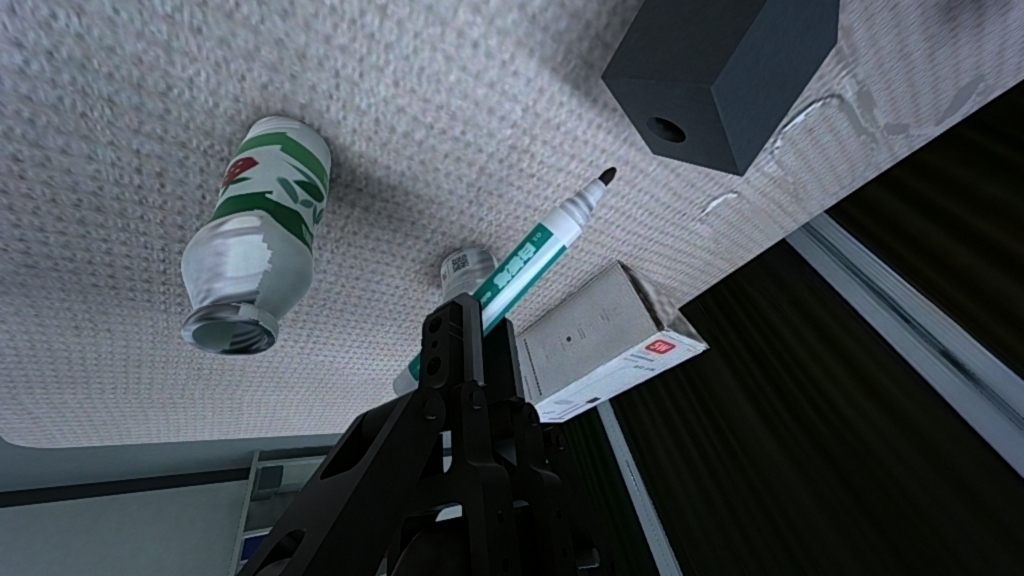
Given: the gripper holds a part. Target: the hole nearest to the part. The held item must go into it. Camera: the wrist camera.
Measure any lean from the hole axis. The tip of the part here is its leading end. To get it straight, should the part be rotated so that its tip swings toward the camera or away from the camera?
Toward the camera
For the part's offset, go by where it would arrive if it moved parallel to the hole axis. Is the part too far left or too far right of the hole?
left
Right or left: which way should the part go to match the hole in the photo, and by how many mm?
Right, 8.8 mm
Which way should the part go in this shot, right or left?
It should go right.
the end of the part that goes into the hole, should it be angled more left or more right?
left
